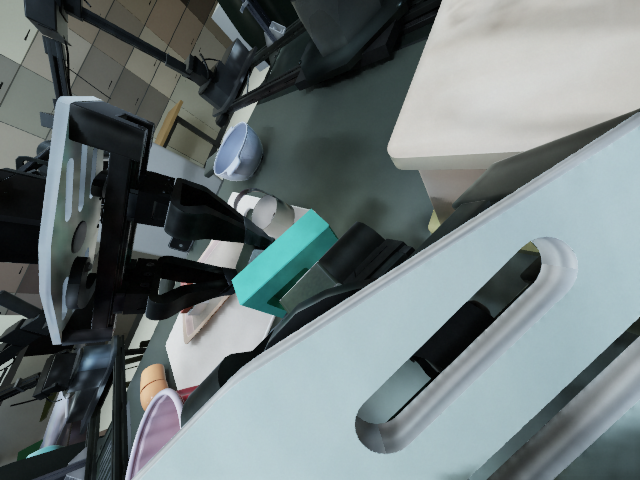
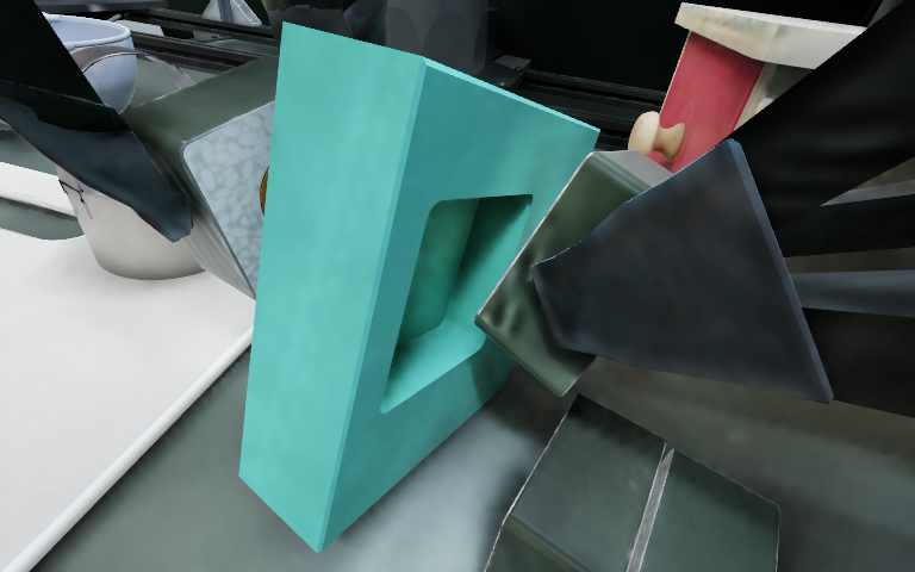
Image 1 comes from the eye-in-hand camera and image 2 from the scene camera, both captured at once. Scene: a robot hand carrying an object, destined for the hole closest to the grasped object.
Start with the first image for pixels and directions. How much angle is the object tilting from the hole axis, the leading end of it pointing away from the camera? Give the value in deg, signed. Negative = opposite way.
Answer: -13
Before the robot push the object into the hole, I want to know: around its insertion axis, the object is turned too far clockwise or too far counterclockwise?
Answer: Too far counterclockwise
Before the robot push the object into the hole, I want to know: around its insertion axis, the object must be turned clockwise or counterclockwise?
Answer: Clockwise
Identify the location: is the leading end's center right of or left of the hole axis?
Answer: right
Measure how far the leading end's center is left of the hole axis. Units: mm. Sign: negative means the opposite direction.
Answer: -9.3
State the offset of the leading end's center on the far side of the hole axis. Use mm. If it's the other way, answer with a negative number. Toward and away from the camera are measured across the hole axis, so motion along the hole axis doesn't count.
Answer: -18.1
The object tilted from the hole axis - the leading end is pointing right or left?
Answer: left
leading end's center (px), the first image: (307, 282)
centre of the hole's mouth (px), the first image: (299, 292)
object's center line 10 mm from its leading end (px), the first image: (315, 292)
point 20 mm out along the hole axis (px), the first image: (311, 311)
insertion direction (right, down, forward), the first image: [-0.53, -0.56, 0.64]
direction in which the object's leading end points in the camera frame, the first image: [-0.65, -0.62, 0.43]
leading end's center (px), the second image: (552, 230)
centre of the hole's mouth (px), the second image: (464, 294)
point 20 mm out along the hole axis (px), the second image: (556, 341)
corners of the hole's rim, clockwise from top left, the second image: (431, 199), (535, 193), (483, 347), (377, 418)
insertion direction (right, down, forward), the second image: [-0.81, -0.41, 0.41]
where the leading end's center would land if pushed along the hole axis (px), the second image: (516, 215)
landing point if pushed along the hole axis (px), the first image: (301, 274)
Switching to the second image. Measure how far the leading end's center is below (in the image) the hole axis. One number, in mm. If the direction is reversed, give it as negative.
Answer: -18.8
